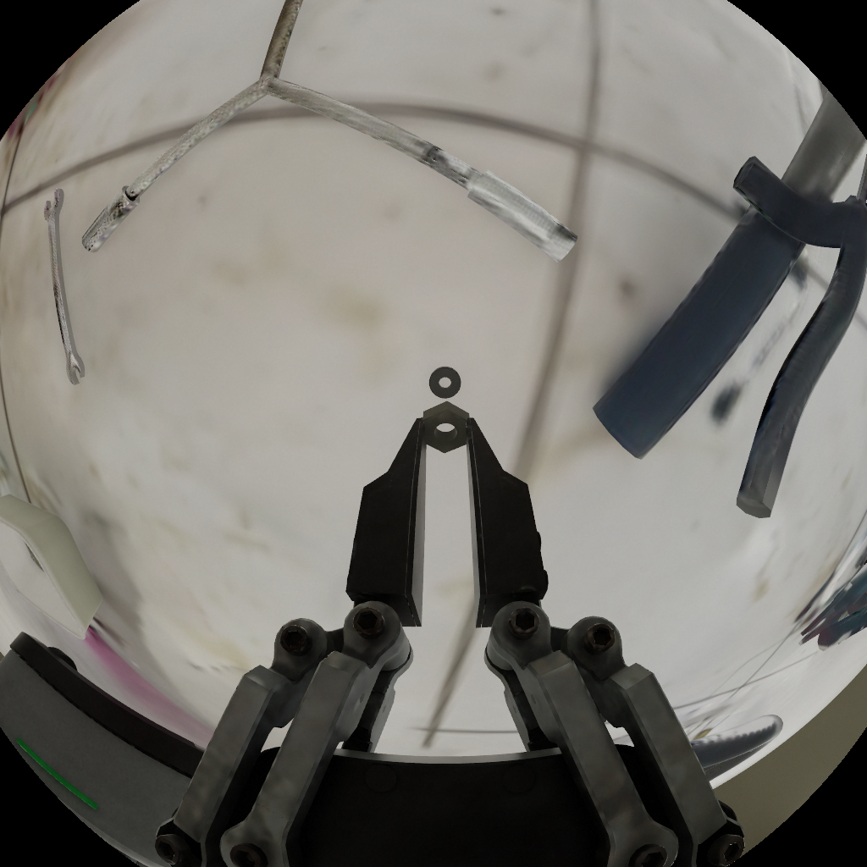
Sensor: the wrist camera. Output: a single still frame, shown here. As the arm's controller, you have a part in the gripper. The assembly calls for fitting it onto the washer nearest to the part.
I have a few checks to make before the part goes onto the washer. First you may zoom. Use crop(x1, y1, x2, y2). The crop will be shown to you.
crop(380, 330, 510, 460)
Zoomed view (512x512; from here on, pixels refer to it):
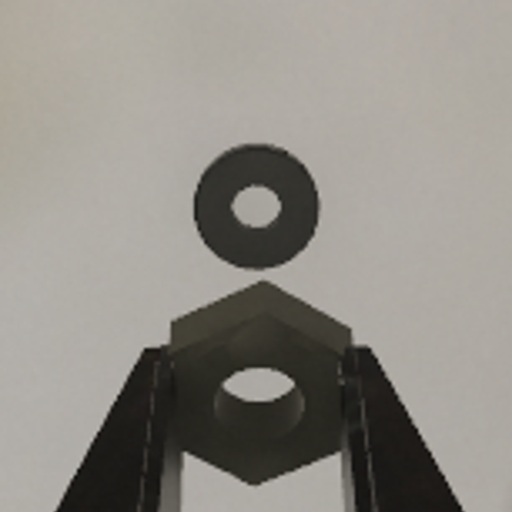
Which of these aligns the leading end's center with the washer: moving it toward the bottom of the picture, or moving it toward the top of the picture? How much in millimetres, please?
up, 4.5 mm
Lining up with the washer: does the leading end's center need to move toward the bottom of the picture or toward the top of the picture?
up
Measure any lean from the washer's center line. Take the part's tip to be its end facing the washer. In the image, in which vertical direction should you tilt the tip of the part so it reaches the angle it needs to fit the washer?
Down
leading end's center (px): (258, 362)
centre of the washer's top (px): (256, 210)
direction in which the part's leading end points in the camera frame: [0.02, -0.57, 0.82]
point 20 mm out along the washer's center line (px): (257, 258)
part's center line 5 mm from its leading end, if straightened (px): (258, 383)
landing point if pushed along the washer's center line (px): (256, 252)
